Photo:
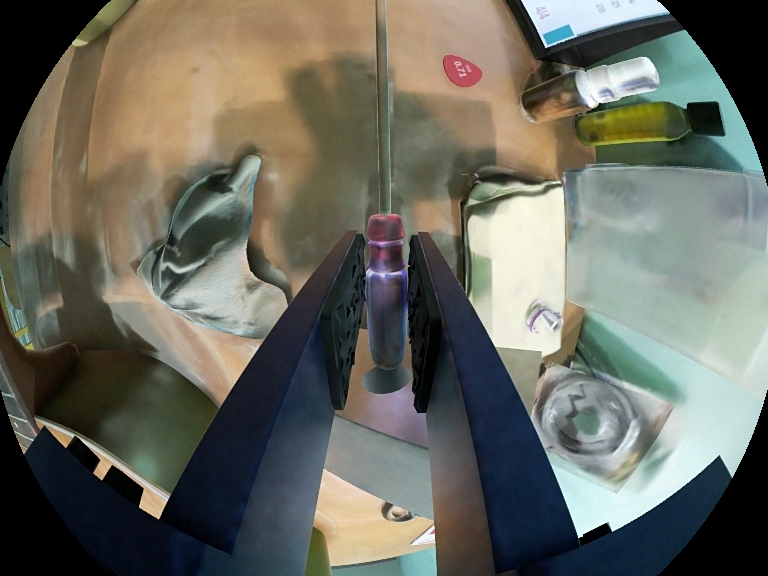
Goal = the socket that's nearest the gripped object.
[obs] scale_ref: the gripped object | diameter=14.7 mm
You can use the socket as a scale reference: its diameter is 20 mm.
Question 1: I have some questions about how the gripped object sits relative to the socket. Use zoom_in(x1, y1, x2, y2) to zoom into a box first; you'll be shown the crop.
zoom_in(230, 230, 460, 460)
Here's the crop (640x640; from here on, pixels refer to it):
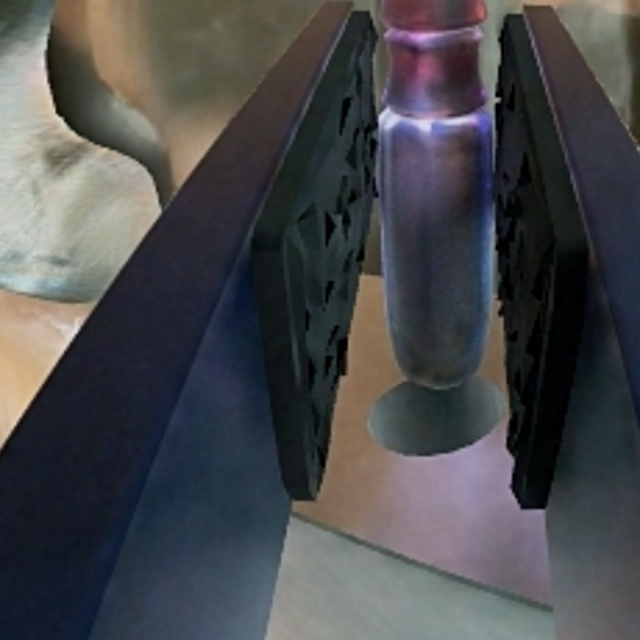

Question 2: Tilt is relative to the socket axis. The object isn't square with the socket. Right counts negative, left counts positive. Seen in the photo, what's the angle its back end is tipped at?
-8°

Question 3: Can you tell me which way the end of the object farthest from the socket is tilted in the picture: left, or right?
Right

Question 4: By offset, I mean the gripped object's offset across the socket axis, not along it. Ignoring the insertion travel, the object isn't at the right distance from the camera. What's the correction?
Bring it closer to the camera.

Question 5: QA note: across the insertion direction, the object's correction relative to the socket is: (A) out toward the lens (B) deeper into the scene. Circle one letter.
A

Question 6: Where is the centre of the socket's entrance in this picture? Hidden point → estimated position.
(435, 411)

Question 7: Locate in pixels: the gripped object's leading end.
(439, 367)

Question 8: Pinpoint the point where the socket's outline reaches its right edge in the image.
(503, 397)

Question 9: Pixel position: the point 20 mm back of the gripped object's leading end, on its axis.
(437, 244)

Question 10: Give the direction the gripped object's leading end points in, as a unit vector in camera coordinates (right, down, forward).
[0.02, 0.94, 0.35]

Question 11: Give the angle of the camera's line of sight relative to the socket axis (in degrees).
54°

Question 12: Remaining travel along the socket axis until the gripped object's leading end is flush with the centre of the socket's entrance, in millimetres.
5.9 mm

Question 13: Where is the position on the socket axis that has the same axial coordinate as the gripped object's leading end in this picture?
(428, 378)
